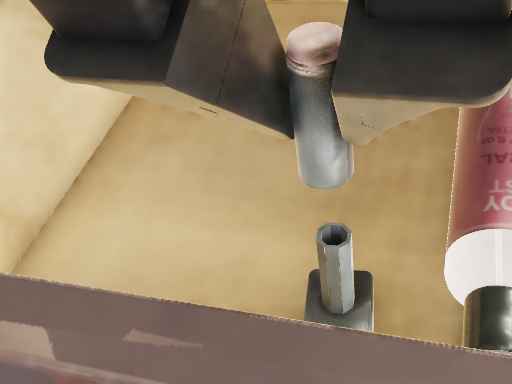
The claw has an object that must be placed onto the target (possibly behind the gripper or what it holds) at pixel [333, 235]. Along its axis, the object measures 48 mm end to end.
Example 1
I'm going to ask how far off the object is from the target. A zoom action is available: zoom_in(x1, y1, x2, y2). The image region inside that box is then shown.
zoom_in(212, 30, 512, 330)
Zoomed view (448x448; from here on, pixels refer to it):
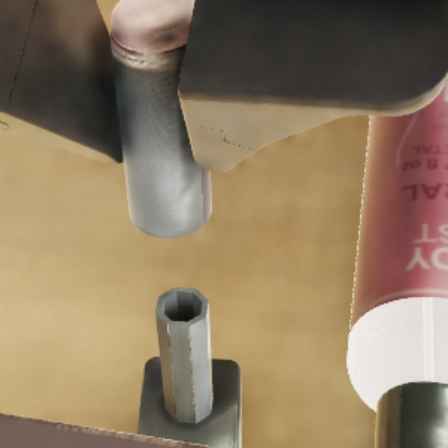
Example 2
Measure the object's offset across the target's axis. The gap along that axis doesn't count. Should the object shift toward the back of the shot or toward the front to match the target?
Toward the back
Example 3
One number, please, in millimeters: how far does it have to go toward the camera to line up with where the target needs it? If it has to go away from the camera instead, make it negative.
-3.1 mm
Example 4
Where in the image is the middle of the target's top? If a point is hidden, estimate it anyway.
[181, 306]
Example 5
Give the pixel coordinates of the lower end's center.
[170, 209]
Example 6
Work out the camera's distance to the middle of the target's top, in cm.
21.5 cm
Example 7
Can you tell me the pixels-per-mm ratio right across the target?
4.3
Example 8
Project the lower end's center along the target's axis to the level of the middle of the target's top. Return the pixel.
[178, 316]
